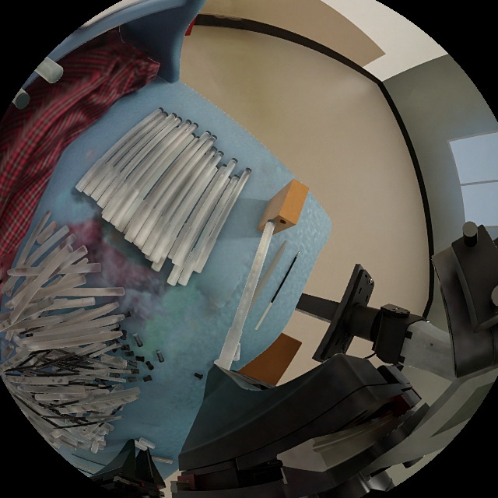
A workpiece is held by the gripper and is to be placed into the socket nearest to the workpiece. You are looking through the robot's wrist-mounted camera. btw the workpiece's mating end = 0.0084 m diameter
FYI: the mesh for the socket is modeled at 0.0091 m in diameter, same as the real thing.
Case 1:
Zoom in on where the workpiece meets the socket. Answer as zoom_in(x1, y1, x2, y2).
zoom_in(230, 150, 330, 250)
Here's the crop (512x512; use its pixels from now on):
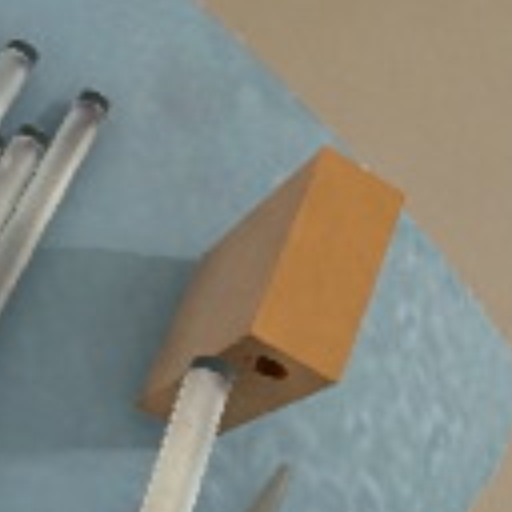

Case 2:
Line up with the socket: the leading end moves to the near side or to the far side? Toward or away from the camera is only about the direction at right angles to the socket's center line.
Far side

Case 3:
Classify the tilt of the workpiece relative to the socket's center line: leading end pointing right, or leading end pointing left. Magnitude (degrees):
Left, 5°

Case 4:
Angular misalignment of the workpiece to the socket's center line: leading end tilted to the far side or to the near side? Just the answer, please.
Far side

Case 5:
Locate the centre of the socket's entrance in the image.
(266, 366)

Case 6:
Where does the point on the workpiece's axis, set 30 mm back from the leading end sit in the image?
(169, 502)

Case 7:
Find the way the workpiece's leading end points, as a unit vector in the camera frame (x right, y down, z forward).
[0.30, -0.85, 0.42]

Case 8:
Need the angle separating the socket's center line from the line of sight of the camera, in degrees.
67°

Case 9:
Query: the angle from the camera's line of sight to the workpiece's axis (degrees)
55°

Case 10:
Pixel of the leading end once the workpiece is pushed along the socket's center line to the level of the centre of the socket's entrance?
(225, 335)

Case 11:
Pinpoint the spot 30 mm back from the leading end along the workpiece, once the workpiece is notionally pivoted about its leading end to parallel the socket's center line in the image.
(151, 509)
